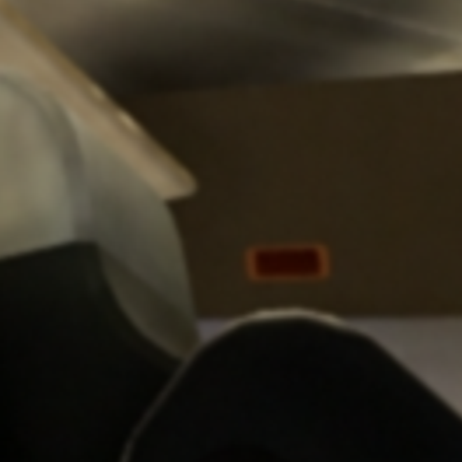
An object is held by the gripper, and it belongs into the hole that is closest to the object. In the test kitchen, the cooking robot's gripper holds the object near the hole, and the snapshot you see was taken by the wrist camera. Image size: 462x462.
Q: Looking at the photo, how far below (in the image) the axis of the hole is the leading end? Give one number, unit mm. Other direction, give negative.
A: -5.1

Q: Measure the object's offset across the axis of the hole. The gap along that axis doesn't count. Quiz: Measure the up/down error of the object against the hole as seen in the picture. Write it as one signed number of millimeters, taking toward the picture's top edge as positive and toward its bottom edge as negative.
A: +5.1 mm

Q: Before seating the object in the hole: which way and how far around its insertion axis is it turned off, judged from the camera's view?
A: counterclockwise 8.2°

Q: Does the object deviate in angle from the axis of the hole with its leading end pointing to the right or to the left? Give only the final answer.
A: right

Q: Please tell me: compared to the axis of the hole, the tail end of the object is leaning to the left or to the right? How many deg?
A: left, 3.2 degrees

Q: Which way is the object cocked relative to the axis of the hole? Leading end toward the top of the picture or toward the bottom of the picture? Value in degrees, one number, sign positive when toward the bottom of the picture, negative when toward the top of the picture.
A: -2.8

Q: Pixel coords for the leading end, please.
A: [174, 191]

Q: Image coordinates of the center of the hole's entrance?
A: [287, 262]

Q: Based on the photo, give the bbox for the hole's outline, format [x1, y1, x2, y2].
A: [253, 248, 321, 276]

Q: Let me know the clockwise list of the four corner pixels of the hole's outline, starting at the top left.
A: [253, 250], [318, 248], [321, 274], [255, 276]

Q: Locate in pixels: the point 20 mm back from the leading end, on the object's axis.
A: [100, 127]

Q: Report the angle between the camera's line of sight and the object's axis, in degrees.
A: 24.6 degrees
